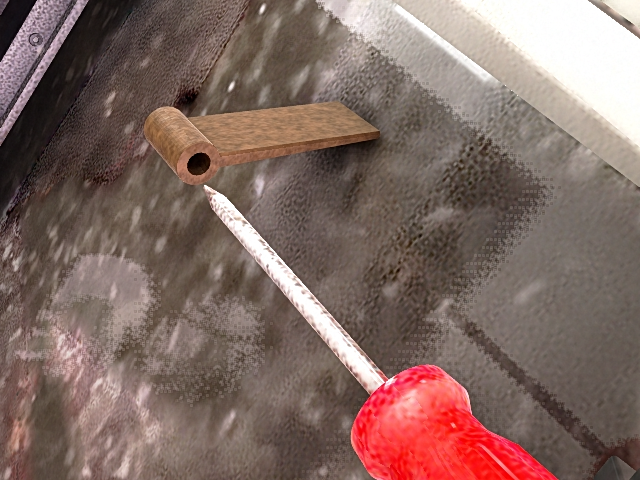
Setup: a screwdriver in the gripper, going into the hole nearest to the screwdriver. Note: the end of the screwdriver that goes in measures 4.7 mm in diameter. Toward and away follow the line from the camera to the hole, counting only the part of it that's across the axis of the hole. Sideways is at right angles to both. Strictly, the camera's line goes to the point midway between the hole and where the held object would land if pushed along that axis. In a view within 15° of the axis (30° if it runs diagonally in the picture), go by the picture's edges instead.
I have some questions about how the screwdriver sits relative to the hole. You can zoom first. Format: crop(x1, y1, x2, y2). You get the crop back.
crop(140, 140, 280, 280)
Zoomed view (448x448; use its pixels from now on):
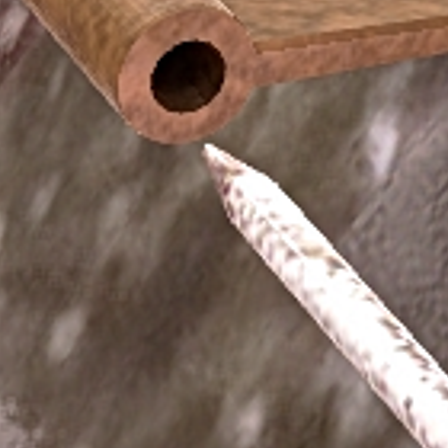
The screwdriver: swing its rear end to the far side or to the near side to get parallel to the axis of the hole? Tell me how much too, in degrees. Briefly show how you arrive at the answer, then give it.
Leading end at [208, 151]
30 mm back along its center line: [365, 334]
If it were straight, that would be at [365, 328]
The difference has a component of 3.8 px to the far side
At about 9.5 px/mm, that's 3.8 / 9.5 = 0.4 mm
Its rear end leans asin(0.4 / 30) = 1° that way, so its leading end points to the near side
=> 1 degree to the near side
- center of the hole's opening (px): [188, 77]
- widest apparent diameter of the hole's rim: 81 px
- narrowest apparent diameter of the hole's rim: 66 px
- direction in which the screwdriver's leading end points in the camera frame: [-0.51, -0.52, 0.69]
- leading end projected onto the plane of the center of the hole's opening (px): [153, 88]
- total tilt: 1 degree
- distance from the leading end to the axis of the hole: 3.4 mm
